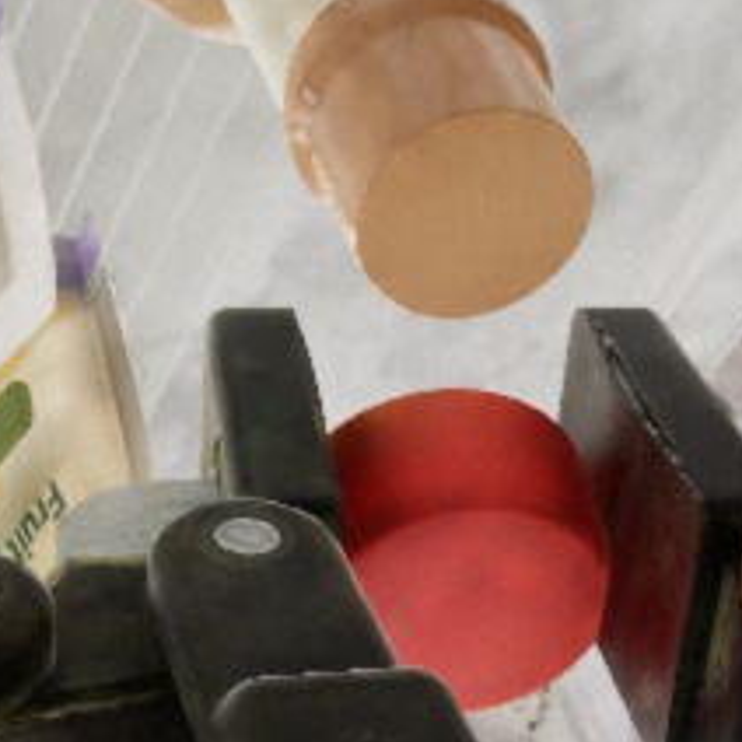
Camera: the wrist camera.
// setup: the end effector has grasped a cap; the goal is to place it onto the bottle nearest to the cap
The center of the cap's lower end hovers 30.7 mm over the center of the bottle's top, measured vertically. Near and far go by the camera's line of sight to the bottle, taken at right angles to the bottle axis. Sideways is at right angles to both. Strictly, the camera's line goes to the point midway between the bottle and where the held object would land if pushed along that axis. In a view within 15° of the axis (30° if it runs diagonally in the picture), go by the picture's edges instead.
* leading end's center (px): [433, 505]
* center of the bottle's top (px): [474, 218]
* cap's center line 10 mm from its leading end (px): [449, 594]
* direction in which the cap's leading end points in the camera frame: [-0.03, -0.69, 0.72]
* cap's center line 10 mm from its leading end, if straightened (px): [466, 587]
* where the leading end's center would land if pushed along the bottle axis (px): [349, 292]

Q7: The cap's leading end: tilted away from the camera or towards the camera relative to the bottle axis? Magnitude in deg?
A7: 0 degrees

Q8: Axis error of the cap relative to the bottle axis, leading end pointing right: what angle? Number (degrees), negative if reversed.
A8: 8

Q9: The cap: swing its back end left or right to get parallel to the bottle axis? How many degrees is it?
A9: right, 8 degrees

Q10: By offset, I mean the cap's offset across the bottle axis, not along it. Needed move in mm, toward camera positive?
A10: 1.9 mm

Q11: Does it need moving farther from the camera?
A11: No.
